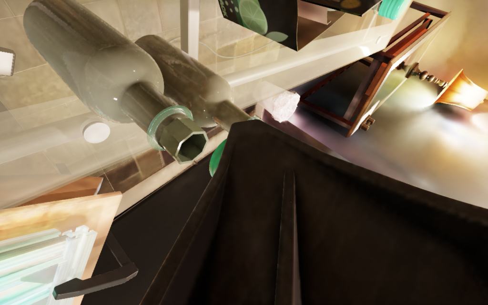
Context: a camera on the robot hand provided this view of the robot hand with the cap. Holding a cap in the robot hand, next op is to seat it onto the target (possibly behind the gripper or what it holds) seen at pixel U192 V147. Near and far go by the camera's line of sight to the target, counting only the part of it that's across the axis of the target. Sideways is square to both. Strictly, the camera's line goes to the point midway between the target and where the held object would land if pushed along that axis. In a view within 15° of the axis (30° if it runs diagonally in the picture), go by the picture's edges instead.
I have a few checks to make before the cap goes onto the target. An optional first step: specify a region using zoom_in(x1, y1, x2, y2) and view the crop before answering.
zoom_in(130, 80, 270, 220)
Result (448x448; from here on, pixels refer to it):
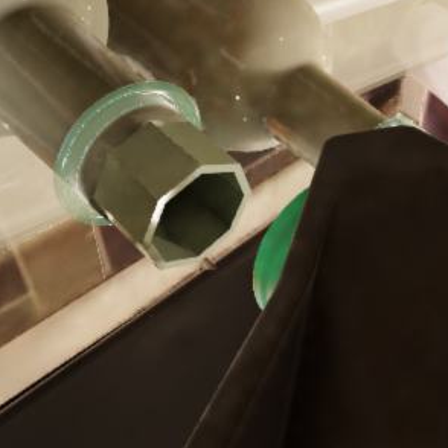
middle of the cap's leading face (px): (332, 251)
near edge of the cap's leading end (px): (285, 204)
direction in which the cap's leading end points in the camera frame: [-0.58, -0.48, 0.66]
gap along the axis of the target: 20.7 mm
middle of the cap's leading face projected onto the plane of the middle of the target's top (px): (238, 172)

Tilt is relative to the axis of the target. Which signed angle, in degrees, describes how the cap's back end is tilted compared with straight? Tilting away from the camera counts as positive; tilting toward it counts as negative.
-16.6°

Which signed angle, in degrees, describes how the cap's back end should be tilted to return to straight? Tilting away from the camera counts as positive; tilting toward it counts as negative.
+16.6°
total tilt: 16.7 degrees
